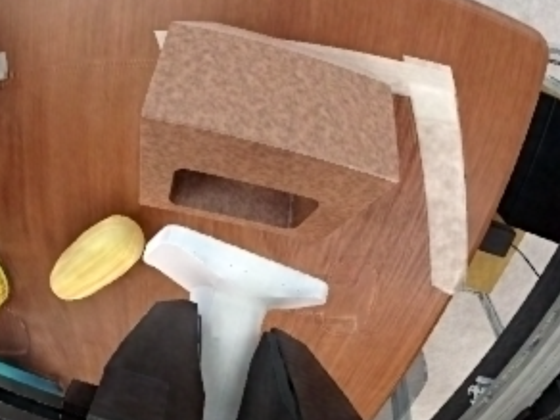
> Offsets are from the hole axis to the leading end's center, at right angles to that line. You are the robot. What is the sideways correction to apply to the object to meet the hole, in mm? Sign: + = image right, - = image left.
-1.7 mm
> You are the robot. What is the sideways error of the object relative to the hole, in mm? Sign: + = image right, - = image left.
+1.7 mm
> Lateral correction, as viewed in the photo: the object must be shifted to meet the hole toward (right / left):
Left
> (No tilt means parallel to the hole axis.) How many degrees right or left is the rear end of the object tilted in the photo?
5° left.
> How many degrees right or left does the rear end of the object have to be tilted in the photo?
5° right.
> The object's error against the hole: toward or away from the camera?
Toward
